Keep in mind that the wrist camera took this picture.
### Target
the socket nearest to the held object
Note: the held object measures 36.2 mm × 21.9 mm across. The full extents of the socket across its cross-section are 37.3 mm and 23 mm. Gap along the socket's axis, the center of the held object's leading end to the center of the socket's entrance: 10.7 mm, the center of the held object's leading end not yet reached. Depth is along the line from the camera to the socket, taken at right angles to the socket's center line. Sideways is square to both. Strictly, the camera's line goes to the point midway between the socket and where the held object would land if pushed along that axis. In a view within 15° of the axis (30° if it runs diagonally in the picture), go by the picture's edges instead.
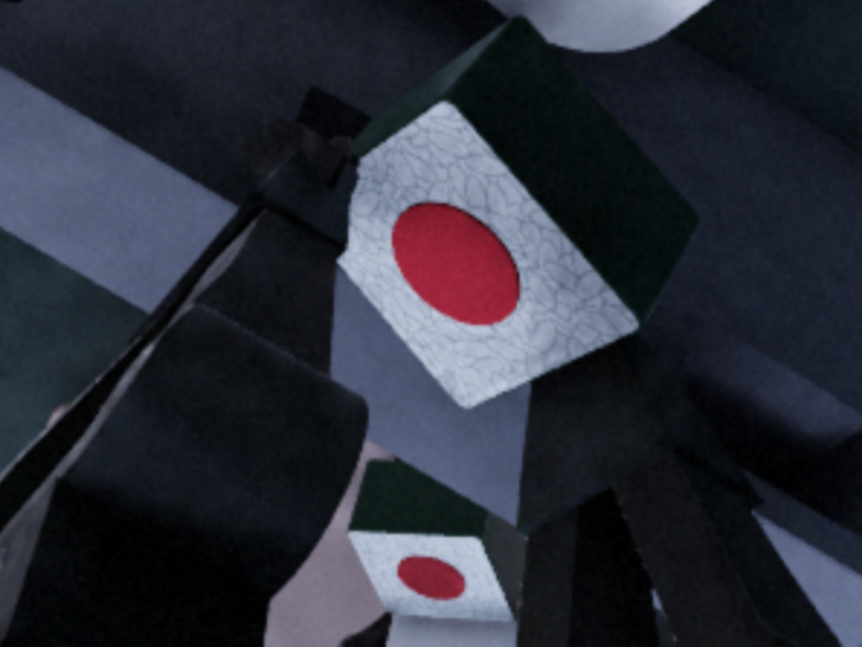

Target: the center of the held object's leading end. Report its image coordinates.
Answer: (413, 261)
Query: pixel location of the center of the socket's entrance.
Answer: (392, 192)
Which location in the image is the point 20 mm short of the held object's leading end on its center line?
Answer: (499, 209)
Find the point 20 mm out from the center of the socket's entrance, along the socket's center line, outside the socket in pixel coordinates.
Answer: (457, 121)
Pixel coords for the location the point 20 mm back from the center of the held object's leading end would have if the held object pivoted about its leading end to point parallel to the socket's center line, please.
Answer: (486, 187)
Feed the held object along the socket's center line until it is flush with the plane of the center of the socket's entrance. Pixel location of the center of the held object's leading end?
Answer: (377, 298)
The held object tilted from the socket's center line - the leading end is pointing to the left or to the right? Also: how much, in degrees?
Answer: 9 degrees left
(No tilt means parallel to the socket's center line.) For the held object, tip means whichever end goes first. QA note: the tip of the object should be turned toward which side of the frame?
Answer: Right
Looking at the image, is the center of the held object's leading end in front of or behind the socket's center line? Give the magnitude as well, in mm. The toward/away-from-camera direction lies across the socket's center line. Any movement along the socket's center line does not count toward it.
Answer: 17 mm in front
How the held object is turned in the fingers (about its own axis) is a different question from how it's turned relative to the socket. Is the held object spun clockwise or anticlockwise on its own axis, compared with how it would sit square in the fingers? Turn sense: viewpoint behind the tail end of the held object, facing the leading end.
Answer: clockwise
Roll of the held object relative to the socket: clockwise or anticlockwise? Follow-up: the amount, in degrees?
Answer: 17 degrees clockwise
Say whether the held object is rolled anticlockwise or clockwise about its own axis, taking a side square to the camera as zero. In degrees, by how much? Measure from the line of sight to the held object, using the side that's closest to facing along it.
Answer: 16 degrees anticlockwise
